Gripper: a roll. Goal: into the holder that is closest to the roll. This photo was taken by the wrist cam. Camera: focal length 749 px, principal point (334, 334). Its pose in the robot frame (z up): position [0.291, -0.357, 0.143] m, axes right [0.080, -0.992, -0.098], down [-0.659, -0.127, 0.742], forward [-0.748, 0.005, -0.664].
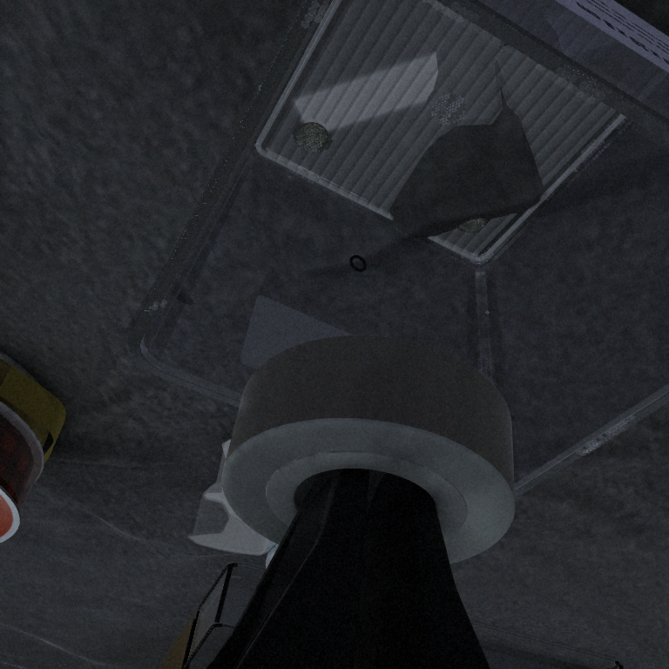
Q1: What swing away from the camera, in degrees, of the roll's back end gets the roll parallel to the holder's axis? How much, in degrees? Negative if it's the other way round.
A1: 0
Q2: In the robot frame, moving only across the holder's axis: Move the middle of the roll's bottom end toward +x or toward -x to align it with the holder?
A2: +x
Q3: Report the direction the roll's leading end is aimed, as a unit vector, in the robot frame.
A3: [0.01, -0.02, -1.00]
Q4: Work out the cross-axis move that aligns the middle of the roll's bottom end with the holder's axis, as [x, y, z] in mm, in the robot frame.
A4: [22.5, -10.9, 0.0]
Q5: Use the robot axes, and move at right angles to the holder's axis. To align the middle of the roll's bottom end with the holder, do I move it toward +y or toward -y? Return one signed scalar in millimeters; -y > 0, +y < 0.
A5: 10.9
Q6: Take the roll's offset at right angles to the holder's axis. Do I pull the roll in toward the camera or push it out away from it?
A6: Pull it in toward the camera, 20.9 mm.
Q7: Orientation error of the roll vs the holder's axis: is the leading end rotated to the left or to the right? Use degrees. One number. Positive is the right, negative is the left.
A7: 1
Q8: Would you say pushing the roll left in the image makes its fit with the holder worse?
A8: Yes
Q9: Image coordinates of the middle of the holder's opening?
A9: (450, 319)
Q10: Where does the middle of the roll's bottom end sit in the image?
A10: (374, 423)
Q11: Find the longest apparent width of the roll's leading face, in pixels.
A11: 270 px
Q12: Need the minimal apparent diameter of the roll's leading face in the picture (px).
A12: 157 px
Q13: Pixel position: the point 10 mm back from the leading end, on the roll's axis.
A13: (369, 466)
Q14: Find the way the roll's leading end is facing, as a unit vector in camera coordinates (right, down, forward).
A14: [0.12, -0.74, 0.66]
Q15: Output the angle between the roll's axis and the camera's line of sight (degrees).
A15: 55 deg
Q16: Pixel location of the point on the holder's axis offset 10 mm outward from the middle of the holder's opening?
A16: (450, 360)
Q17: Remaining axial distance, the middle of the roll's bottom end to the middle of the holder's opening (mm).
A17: 9.8 mm
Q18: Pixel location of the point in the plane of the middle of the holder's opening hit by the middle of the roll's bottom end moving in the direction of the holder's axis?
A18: (377, 385)
